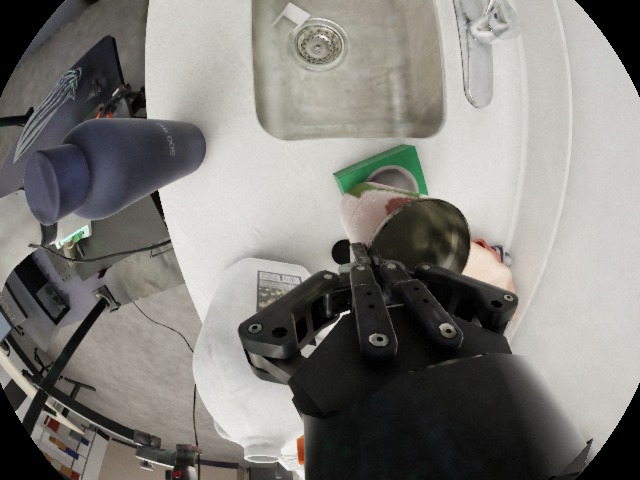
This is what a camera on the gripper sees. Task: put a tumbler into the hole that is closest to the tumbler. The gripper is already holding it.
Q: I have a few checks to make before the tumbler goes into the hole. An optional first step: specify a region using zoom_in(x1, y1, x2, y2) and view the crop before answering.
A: zoom_in(270, 120, 450, 300)
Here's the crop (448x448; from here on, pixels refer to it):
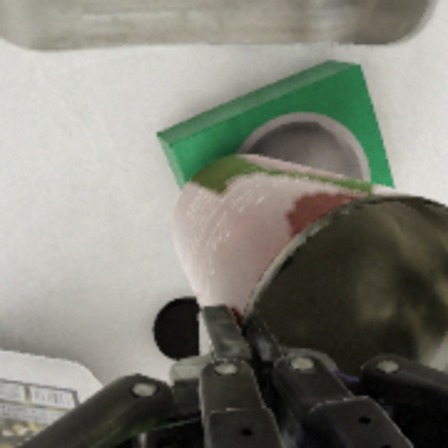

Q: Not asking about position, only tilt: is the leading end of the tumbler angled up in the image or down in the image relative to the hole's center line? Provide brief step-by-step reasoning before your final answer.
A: Leading end at (240, 223)
50 mm back along its center line: (275, 253)
If it were straight, that would be at (277, 259)
The difference has a component of 6.7 px up in the image
At about 2.28 px/mm, that's 6.7 / 2.28 = 2.9 mm
Its tail end leans asin(2.9 / 50) = 3° that way, so its leading end points down in the image
Answer: down

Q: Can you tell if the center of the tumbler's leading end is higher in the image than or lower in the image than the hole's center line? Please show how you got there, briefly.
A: Leading end at (240, 223), hole at (300, 192)
Gap along the axis ≈ 3.2 mm
Pushed straight in, it lands at (238, 221)
Its miss has a component of 28.1 px down in the image
Scale that way ≈ 1.94 px/mm
Offset = 28.1 / 1.94 = 14.5 mm
Answer: lower

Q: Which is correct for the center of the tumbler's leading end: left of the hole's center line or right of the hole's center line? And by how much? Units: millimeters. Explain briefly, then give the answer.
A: Leading end at (240, 223), hole at (300, 192)
Gap along the axis ≈ 3.2 mm
Pushed straight in, it lands at (238, 221)
Its miss has a component of 59.9 px left
Scale that way ≈ 1.86 px/mm
Offset = 59.9 / 1.86 = 32.2 mm
Answer: 32.2 mm left

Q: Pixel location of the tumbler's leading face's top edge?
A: (243, 153)

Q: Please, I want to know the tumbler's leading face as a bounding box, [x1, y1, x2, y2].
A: [172, 153, 304, 289]

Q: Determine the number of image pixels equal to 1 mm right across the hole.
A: 1.8

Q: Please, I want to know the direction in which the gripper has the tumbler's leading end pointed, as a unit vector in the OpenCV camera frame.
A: [-0.11, -0.36, 0.93]
